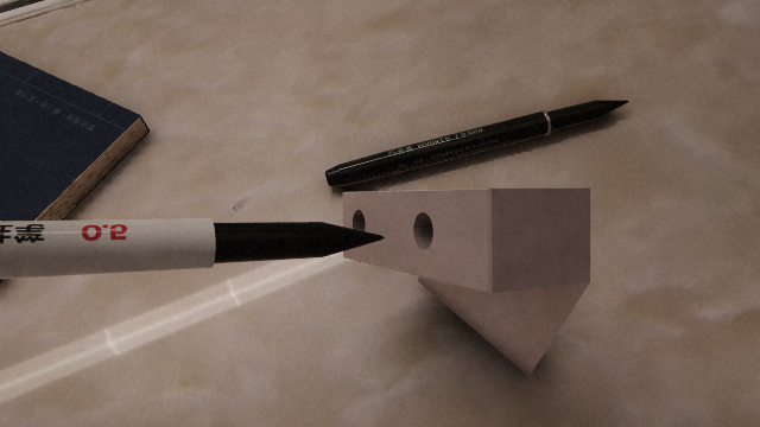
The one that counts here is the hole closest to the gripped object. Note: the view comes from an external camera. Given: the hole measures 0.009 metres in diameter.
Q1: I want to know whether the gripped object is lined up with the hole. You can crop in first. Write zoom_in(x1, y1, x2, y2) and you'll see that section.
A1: zoom_in(250, 90, 500, 340)
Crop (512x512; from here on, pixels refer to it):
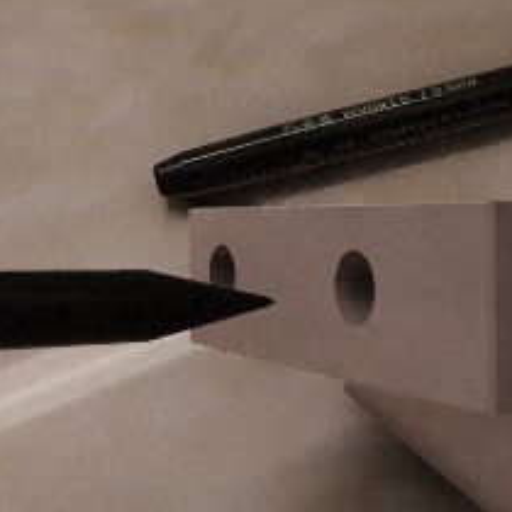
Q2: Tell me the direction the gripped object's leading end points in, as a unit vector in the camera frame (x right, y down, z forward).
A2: [0.89, -0.01, 0.46]
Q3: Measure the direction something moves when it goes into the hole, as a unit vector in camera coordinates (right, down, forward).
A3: [0.89, -0.02, 0.46]
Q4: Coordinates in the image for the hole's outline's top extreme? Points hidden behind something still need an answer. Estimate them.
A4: [352, 250]
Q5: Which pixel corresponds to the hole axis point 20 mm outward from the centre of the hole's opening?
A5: [197, 295]
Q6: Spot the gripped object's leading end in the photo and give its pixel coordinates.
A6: [275, 301]
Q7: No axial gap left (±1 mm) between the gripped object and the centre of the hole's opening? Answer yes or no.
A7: No
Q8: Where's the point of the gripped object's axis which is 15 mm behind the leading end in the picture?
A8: [153, 305]
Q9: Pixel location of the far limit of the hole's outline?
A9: [334, 289]
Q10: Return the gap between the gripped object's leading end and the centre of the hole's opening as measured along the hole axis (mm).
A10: 9.1
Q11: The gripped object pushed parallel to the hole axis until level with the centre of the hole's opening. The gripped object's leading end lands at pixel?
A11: [342, 298]
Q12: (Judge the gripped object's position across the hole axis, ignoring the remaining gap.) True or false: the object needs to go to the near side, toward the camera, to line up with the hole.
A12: True
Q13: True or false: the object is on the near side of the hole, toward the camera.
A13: False
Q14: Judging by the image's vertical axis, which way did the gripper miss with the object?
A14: Down
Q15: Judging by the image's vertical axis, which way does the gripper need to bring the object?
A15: Up
